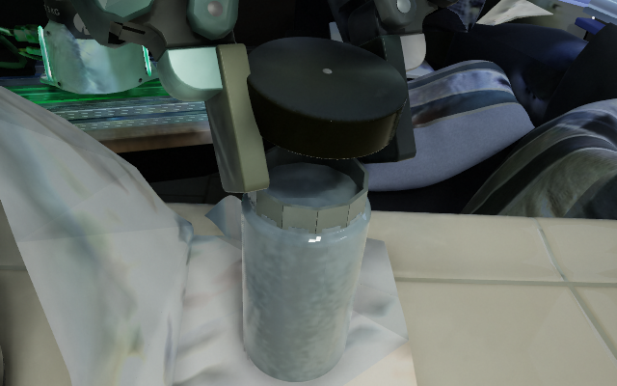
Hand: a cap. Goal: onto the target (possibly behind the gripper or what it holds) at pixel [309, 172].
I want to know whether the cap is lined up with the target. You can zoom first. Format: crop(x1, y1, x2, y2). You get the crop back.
crop(170, 20, 430, 280)
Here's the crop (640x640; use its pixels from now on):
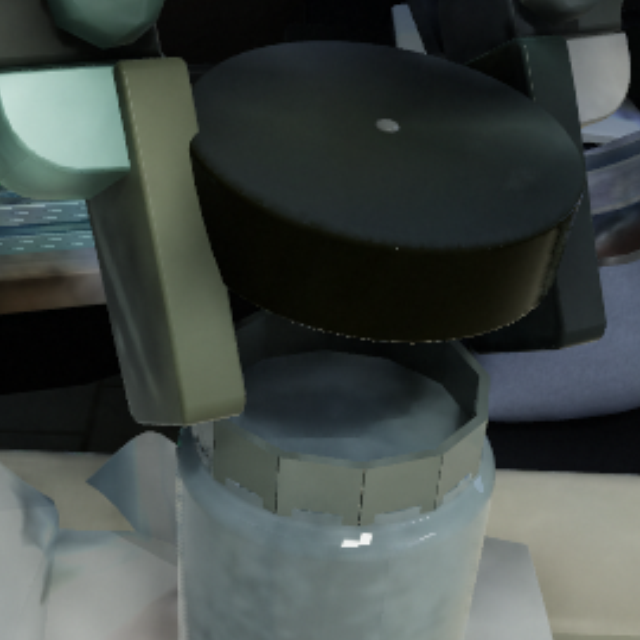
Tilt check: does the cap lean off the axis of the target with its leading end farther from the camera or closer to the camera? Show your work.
Leading end at (368, 224)
10 mm back along its center line: (383, 146)
If it were straight, that would be at (376, 140)
The difference has a component of 3.7 px closer to the camera
At about 3.4 px/mm, that's 3.7 / 3.4 = 1.1 mm
Its rear end leans asin(1.1 / 10) = 6° that way, so its leading end points farther from the camera
Answer: farther
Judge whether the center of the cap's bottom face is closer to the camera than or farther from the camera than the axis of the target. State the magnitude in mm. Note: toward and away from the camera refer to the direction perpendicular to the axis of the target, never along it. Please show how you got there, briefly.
Leading end at (368, 224), target at (343, 375)
Gap along the axis ≈ 21.8 mm
Pushed straight on, it lands at (353, 382)
Its miss has a component of 6.0 px closer to the camera
Scale that way ≈ 4.3 px/mm
Offset = 6.0 / 4.3 = 1.4 mm
Answer: closer, 1.4 mm
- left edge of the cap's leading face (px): (177, 193)
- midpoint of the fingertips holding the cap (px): (377, 393)
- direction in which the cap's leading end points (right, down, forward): [-0.15, 0.73, 0.66]
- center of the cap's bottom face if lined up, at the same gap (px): (357, 218)
